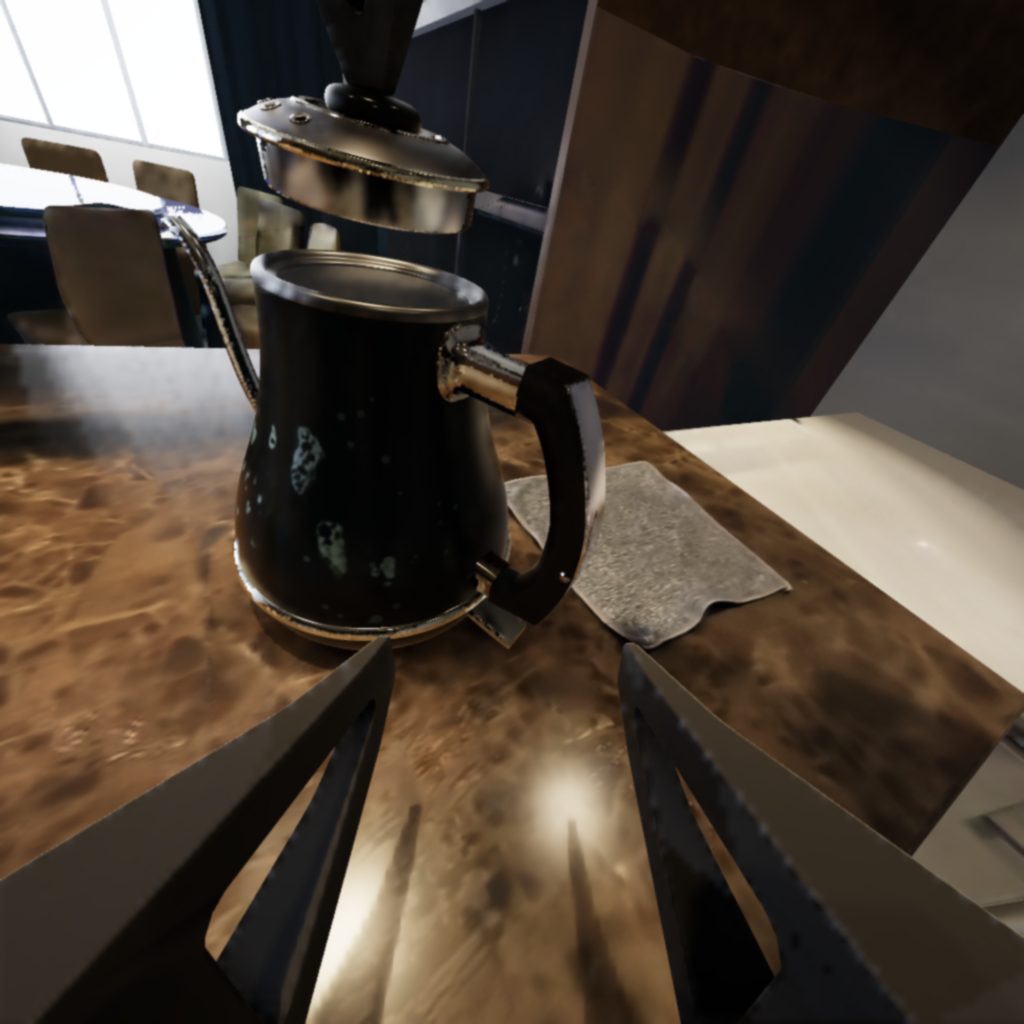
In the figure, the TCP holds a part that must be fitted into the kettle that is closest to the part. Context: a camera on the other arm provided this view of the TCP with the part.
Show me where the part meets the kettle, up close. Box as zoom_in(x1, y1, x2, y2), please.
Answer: zoom_in(200, 0, 690, 490)
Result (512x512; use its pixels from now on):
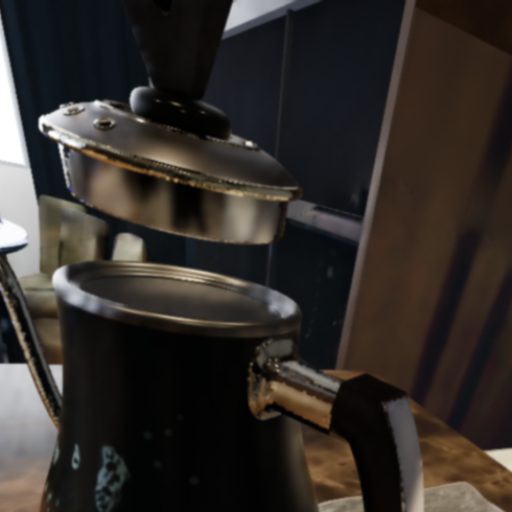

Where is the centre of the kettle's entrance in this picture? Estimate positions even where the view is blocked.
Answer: [187, 287]

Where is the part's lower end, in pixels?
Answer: [183, 211]

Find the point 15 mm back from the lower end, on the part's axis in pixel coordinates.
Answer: [183, 155]

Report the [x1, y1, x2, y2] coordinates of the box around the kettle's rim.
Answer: [63, 261, 293, 320]

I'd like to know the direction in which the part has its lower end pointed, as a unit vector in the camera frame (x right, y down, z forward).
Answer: [-0.22, 0.70, 0.68]

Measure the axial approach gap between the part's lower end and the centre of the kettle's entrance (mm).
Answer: 24.5 mm

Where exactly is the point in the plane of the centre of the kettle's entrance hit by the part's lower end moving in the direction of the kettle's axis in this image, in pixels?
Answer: [185, 290]

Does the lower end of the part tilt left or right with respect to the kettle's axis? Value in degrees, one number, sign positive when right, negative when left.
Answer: -1

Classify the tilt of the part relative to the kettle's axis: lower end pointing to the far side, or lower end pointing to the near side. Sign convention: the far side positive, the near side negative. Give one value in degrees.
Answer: 6

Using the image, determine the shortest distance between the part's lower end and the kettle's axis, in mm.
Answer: 4.9 mm
